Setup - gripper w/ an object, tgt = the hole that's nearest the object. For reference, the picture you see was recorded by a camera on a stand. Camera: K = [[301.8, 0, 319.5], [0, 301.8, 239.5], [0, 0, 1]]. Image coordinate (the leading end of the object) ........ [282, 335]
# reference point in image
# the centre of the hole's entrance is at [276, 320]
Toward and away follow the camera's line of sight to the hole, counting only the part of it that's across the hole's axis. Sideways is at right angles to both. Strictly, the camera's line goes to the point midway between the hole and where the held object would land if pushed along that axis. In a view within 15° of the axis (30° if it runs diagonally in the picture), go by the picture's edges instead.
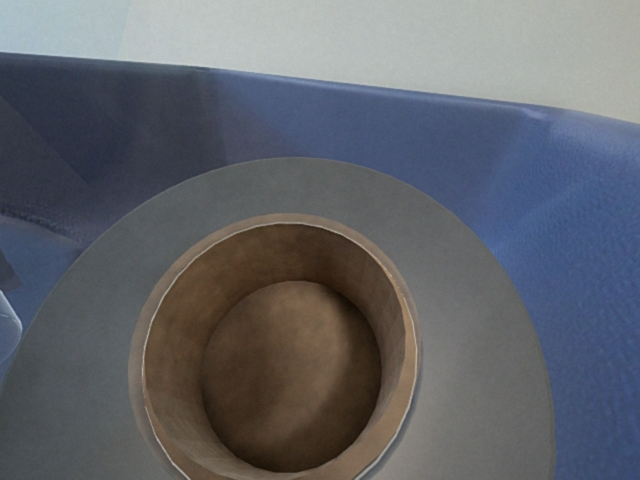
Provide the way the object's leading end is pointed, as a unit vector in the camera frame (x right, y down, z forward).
[-0.02, 0.49, 0.87]
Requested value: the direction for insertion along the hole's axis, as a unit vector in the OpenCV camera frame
[0.02, 0.58, 0.81]
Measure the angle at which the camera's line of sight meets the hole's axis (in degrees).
22
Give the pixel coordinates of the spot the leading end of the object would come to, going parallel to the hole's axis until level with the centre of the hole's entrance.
[285, 342]
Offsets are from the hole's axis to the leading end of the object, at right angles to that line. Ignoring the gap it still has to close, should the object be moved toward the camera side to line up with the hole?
No
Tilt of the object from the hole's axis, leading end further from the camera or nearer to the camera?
further
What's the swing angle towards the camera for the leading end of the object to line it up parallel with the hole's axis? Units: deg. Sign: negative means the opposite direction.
7
